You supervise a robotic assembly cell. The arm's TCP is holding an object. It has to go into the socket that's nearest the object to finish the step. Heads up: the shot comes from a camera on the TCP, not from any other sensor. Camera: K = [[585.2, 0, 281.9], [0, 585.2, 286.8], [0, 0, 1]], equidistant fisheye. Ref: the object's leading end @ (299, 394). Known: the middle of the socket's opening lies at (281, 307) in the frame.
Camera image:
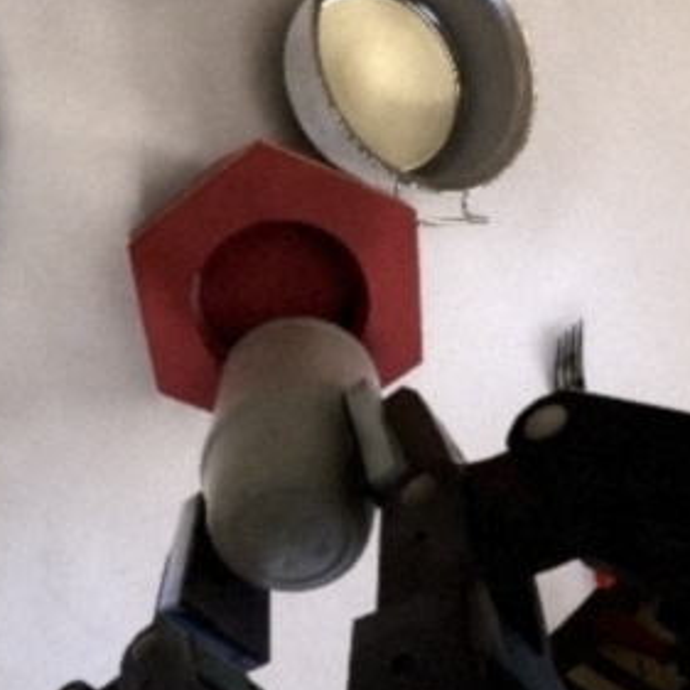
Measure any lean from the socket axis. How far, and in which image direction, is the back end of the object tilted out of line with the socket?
3° to the left
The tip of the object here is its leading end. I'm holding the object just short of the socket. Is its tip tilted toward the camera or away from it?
Away from the camera.
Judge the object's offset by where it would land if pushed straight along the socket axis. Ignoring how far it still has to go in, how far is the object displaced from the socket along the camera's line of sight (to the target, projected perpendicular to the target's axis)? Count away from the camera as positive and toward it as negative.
+24.1 mm
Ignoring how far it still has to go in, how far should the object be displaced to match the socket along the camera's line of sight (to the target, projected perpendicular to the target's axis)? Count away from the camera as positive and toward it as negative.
-24.1 mm
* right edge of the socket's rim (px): (370, 300)
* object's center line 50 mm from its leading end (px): (293, 478)
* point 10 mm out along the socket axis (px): (282, 321)
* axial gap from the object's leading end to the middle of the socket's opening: 5.5 mm
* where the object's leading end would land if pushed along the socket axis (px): (298, 385)
